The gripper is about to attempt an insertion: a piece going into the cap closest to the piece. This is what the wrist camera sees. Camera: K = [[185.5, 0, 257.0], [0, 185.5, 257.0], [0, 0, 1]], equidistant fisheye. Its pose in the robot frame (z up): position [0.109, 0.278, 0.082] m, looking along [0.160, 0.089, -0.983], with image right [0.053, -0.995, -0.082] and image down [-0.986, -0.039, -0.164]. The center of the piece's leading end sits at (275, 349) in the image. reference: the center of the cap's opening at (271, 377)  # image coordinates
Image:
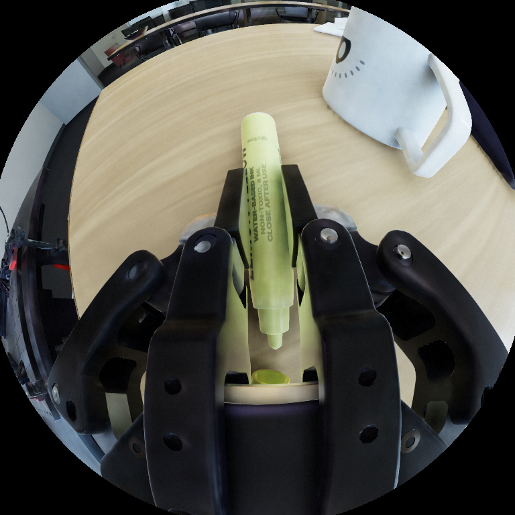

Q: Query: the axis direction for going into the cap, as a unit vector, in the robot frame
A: [-1.00, 0.09, 0.00]
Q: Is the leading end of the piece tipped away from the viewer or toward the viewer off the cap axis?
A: Away
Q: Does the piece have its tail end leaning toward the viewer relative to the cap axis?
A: Yes
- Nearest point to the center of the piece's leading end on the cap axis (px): (275, 352)
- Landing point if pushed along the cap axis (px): (271, 373)
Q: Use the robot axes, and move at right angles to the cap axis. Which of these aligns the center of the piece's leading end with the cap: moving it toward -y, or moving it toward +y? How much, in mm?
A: 0.0 mm
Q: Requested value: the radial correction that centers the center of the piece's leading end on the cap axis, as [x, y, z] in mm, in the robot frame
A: [0.0, 0.0, 3.2]
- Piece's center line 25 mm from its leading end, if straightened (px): (284, 291)
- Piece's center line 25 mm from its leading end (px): (272, 291)
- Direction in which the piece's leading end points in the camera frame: [0.07, 0.99, -0.11]
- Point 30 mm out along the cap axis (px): (282, 308)
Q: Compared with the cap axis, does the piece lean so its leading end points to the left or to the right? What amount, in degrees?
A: 11.5° right
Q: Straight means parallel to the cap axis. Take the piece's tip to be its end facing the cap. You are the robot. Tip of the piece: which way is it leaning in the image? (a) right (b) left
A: a
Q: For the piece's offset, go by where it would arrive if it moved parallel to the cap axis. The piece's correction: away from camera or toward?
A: Toward the camera.
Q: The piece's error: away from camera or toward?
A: Away from the camera.
